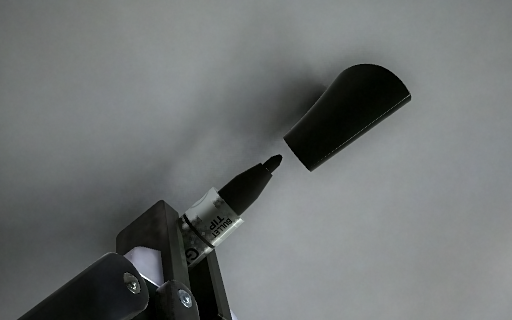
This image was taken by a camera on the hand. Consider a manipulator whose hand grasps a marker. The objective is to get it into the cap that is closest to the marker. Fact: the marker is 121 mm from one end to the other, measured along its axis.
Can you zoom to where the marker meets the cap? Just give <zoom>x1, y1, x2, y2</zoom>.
<zoom>200, 90, 340, 230</zoom>
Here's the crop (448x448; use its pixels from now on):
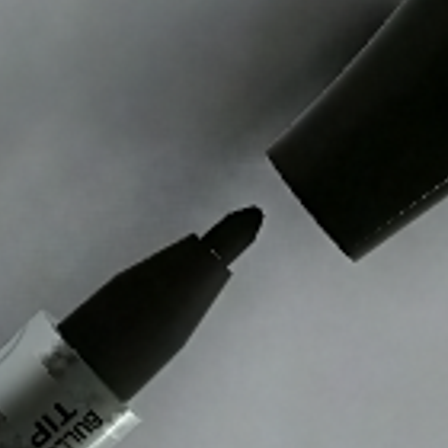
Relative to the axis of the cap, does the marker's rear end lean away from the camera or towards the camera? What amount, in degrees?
Towards, 11°
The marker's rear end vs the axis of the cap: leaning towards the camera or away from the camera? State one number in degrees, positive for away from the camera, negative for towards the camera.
-11
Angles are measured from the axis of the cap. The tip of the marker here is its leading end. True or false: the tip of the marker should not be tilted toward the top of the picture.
True
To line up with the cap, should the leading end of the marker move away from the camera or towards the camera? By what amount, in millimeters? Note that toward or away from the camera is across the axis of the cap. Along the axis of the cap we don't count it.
Can't tell exactly from this view: probably between 10.0 mm towards and 8.0 mm away. A closer look or another angle would help.
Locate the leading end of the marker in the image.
[261, 209]
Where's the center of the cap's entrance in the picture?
[310, 205]
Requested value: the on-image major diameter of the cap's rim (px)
127 px
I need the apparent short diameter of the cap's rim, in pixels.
10 px
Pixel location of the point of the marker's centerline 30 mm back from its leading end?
[48, 404]
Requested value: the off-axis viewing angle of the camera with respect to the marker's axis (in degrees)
85°
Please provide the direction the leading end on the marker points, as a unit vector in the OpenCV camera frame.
[0.74, -0.67, 0.03]
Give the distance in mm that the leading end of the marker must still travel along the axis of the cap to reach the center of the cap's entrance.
3.9 mm
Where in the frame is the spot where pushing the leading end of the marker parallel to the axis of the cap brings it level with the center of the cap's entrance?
[290, 185]
